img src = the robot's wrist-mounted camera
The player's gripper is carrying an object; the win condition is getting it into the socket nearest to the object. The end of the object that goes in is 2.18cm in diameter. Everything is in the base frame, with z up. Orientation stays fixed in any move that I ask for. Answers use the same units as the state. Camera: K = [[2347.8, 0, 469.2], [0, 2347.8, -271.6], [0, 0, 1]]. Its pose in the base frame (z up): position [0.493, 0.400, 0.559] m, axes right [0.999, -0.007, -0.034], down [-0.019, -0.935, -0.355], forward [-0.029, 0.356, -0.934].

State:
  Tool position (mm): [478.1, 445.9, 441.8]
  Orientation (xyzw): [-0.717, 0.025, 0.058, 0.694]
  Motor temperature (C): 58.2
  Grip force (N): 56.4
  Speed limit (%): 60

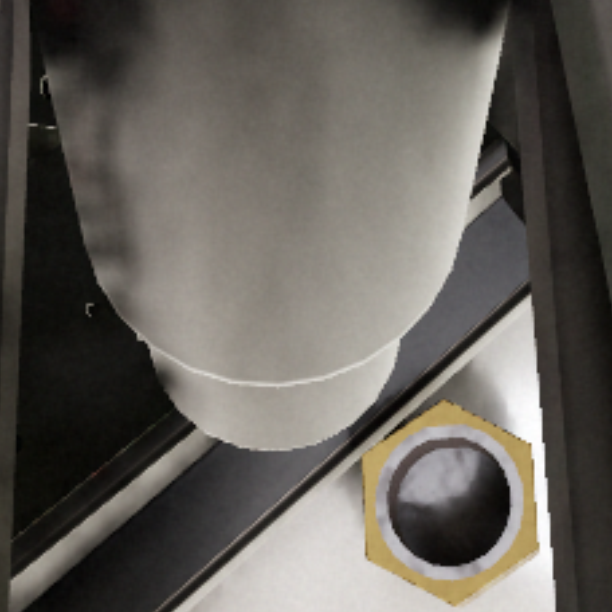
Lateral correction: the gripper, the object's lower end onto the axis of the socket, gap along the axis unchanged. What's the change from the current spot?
[1.9, 0.0, 0.0]
